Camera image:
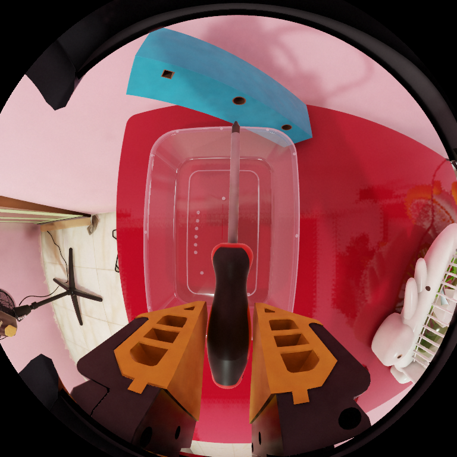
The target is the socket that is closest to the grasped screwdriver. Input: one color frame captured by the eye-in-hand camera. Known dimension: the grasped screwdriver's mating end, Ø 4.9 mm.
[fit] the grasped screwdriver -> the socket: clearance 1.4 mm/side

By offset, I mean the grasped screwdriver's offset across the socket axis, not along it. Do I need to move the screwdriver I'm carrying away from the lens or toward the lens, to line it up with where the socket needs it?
I need to move it away from the lens.
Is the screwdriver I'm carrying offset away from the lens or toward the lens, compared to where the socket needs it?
It's offset toward the lens.
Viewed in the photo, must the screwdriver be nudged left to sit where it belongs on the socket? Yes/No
No
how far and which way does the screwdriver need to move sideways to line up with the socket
1.9 mm right
